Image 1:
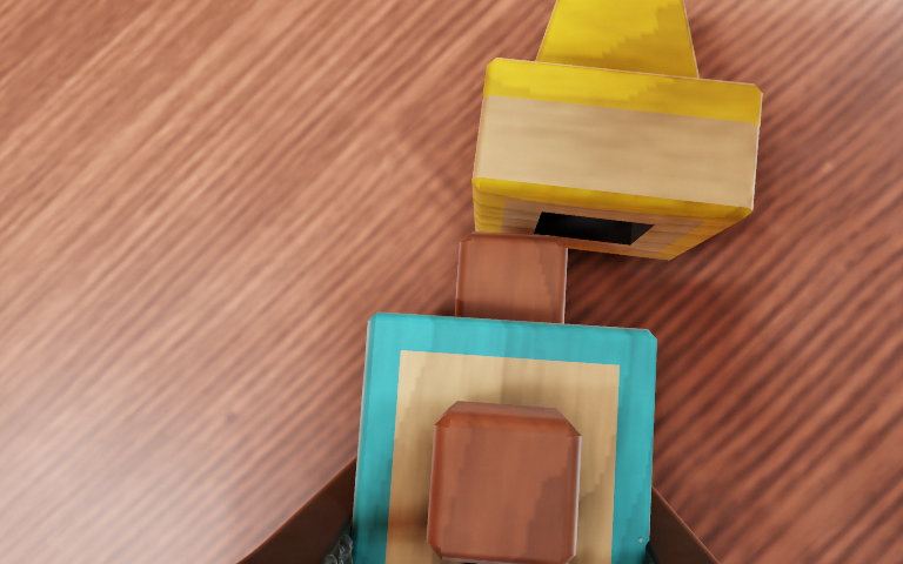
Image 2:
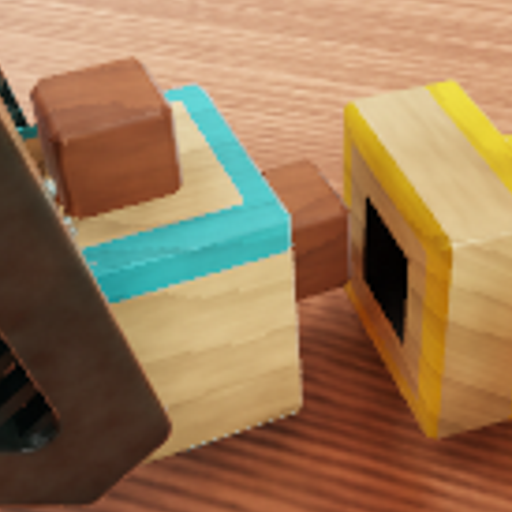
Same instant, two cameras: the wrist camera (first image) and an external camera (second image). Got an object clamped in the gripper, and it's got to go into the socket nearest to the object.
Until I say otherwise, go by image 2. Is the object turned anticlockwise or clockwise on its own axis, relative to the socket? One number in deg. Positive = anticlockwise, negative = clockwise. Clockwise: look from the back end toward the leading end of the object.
0.6

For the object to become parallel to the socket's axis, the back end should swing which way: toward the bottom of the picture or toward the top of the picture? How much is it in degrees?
Up, 3.7°

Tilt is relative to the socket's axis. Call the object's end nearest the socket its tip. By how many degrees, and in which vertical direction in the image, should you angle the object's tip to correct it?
3.7° down

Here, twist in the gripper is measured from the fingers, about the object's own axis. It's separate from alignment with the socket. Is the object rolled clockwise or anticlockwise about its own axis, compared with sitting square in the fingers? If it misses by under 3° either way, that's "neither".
neither

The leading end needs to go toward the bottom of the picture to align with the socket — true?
Yes

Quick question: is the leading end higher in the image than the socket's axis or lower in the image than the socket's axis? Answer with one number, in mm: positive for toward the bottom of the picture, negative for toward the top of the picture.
-7.5

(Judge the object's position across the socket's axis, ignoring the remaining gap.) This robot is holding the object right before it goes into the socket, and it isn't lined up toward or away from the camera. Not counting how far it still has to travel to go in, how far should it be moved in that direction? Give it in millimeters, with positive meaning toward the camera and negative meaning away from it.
+6.7 mm

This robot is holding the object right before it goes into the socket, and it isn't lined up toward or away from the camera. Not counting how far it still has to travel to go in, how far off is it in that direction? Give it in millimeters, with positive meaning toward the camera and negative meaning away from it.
-6.7 mm

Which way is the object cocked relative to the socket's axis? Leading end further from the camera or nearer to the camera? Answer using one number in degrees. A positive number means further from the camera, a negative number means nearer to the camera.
1.6

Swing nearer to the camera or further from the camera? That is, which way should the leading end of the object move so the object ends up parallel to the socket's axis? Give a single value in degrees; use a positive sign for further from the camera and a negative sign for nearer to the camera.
-1.6
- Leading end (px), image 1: [512, 240]
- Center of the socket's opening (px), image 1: [589, 230]
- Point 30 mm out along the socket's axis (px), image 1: [564, 456]
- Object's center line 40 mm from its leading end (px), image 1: [494, 549]
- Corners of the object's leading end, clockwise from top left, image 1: [459, 228], [569, 234], [558, 250], [464, 245]
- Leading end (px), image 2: [334, 220]
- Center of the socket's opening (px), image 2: [384, 270]
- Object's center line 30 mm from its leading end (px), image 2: [108, 286]
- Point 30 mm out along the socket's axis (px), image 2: [146, 325]
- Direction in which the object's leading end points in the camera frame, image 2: [0.93, -0.28, 0.26]
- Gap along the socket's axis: 2.9 mm
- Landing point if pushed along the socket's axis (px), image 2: [355, 215]
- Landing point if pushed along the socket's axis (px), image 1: [515, 219]

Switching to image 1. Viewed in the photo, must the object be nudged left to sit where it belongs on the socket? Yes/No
No

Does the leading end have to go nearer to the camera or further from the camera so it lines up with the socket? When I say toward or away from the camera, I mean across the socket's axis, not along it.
Further
